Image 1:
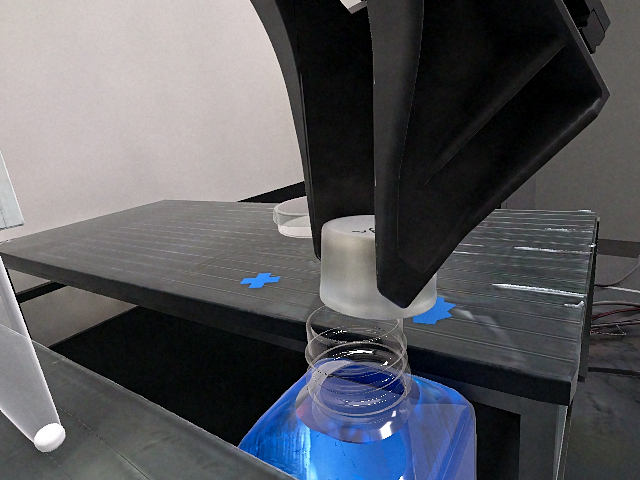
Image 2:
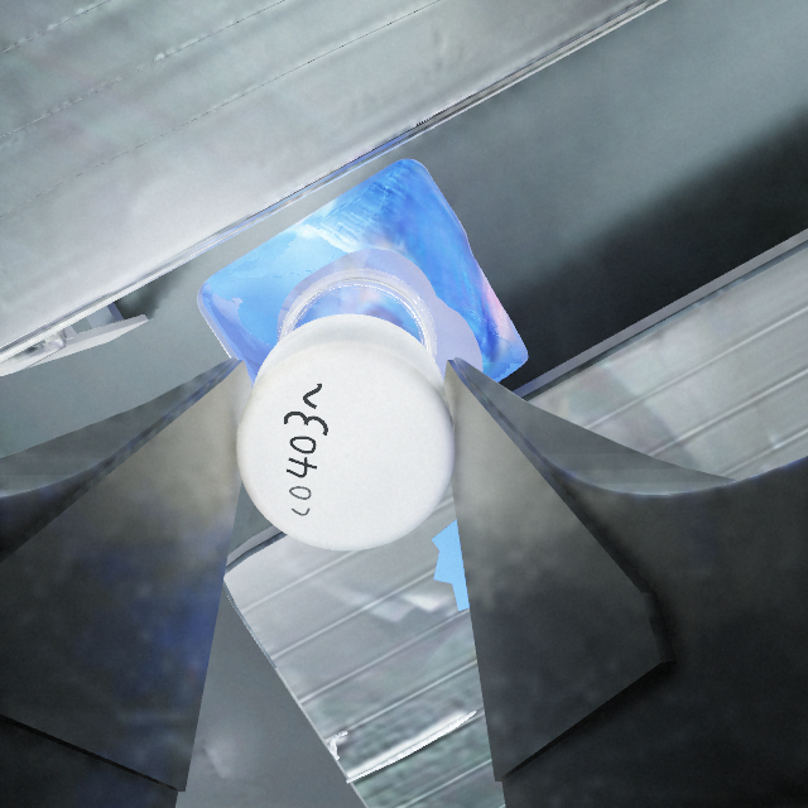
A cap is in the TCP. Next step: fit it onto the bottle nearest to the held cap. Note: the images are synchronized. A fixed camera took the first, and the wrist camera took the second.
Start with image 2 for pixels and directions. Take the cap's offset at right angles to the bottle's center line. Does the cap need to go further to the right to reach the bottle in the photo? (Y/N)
Y

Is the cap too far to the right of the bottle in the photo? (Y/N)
N

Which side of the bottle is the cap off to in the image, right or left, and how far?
Left, 0.8 mm

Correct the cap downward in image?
No

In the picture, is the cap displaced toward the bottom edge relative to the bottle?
Yes

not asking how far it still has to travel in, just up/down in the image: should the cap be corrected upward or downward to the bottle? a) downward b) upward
b

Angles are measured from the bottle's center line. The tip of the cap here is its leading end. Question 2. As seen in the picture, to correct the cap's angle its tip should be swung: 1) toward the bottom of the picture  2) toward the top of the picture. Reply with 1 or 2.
1

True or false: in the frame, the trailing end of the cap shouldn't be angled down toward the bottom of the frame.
True
